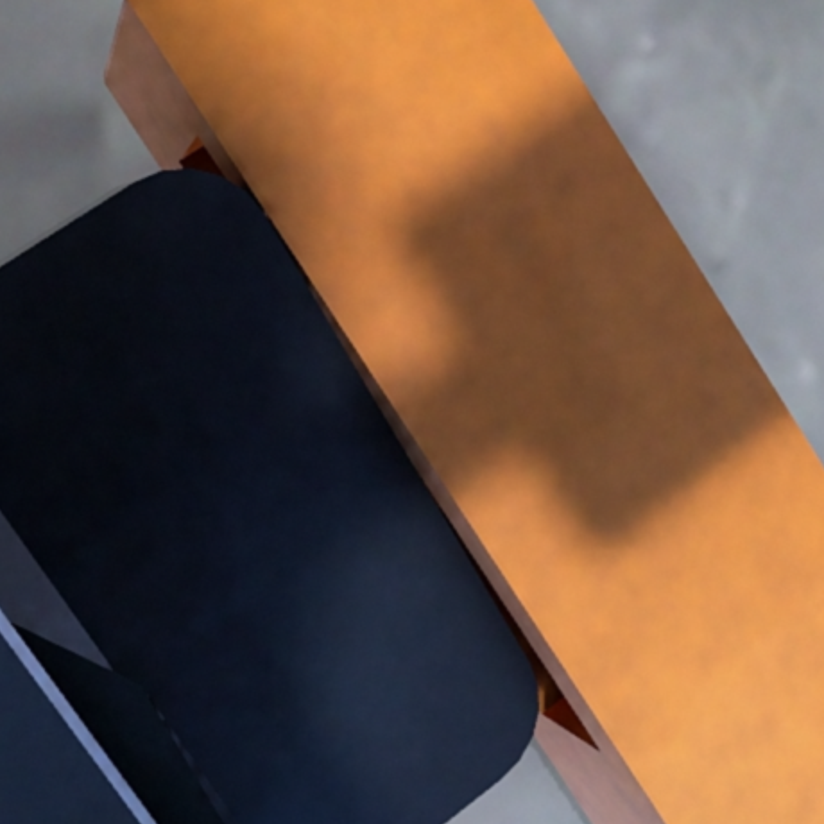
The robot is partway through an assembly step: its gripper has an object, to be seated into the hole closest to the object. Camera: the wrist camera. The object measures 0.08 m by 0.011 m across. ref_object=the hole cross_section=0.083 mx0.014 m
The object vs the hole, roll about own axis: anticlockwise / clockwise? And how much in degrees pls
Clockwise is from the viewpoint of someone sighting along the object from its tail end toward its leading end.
9° clockwise
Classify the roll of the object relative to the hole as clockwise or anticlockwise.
Clockwise
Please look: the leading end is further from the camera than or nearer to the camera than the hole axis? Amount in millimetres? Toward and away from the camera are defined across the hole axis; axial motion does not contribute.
3.7 mm nearer
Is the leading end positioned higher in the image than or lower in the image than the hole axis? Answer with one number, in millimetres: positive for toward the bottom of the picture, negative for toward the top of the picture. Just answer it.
-0.5
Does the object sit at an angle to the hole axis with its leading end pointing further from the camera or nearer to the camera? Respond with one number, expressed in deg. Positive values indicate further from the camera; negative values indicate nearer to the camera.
-1
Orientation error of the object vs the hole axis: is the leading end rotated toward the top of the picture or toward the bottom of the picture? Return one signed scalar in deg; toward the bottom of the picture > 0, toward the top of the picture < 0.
1
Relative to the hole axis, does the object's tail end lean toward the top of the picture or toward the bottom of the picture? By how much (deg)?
1° up
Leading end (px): (384, 440)
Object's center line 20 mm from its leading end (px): (240, 542)
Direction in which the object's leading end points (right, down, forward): [0.82, -0.55, 0.16]
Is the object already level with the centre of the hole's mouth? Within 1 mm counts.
Yes
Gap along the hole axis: 0.4 mm
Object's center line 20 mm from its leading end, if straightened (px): (241, 543)
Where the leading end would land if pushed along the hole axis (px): (386, 438)
